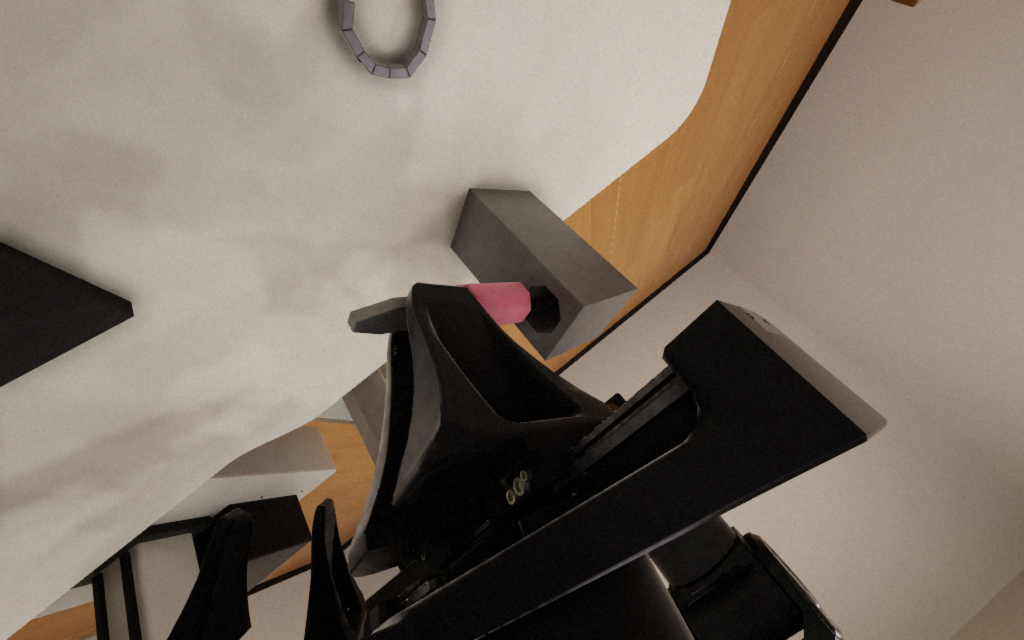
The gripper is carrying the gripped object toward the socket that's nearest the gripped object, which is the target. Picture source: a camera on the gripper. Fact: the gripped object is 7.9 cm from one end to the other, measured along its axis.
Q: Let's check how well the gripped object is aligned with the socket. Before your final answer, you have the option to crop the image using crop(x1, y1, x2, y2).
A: crop(450, 220, 580, 350)
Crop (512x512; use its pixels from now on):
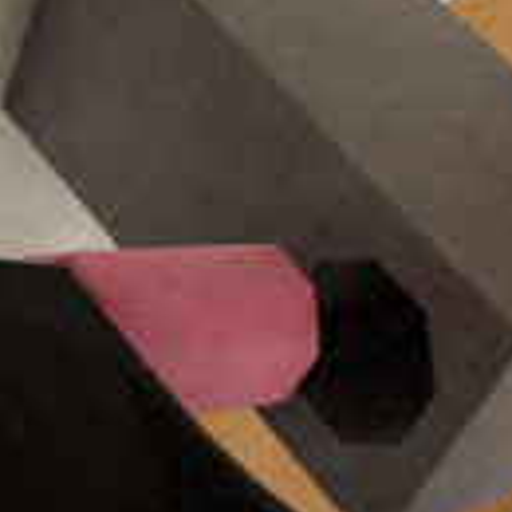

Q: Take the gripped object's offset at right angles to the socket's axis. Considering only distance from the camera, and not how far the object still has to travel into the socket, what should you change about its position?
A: Move it closer to the camera

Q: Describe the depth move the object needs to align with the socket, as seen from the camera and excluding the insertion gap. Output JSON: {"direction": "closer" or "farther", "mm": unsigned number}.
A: {"direction": "closer", "mm": 2.8}

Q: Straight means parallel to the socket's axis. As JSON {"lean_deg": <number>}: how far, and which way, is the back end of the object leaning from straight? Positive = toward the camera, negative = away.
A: {"lean_deg": 7}

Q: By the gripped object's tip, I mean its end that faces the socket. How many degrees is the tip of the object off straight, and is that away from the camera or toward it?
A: 7°, away from the camera

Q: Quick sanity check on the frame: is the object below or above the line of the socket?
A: Above

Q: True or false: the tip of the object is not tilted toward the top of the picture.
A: True
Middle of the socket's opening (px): (357, 353)
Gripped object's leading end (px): (261, 323)
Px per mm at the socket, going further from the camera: 5.7
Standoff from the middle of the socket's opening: 12.0 mm
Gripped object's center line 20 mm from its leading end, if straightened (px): (136, 355)
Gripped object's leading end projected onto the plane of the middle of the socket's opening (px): (327, 305)
